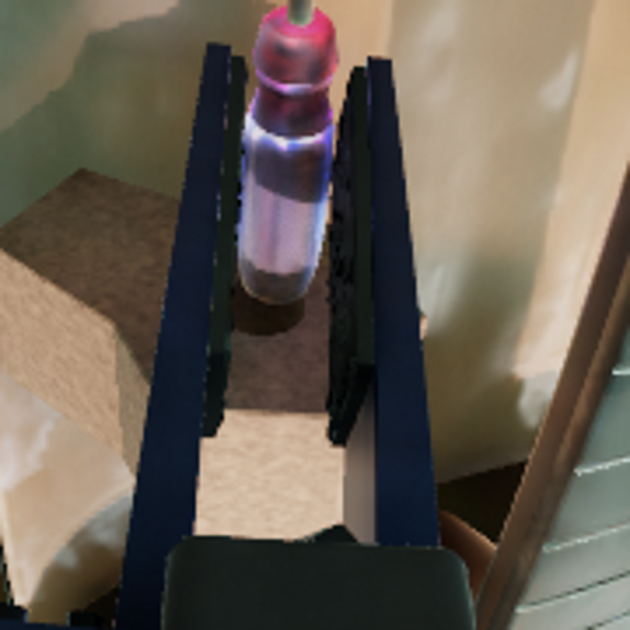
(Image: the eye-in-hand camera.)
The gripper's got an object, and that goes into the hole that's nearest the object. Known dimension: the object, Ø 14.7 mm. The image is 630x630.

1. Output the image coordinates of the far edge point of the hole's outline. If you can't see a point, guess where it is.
x=263, y=276

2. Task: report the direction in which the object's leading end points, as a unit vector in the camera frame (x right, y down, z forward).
[-0.03, 0.70, 0.71]

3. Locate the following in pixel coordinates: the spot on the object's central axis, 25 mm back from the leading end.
x=284, y=181

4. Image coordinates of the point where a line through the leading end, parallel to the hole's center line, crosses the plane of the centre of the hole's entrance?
x=275, y=285

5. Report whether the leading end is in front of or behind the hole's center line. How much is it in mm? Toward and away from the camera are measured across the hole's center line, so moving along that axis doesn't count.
6 mm behind

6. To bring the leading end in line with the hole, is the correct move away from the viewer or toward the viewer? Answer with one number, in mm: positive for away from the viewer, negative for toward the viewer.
-6

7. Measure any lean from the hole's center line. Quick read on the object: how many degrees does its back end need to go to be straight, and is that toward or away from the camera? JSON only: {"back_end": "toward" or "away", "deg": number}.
{"back_end": "away", "deg": 7}

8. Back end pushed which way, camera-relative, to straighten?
Away from the camera.

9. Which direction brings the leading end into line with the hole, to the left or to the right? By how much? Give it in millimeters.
2 mm left

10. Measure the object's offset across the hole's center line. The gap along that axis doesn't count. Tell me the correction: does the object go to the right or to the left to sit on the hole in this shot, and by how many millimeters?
To the left, 2 millimeters

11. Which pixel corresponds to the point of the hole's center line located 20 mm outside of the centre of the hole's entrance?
x=266, y=215

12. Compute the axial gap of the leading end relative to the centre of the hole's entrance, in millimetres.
1

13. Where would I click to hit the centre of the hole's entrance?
x=261, y=305

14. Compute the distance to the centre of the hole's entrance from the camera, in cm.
19.4 cm

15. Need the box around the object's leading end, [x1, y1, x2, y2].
[241, 257, 310, 308]

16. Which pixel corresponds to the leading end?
x=275, y=282
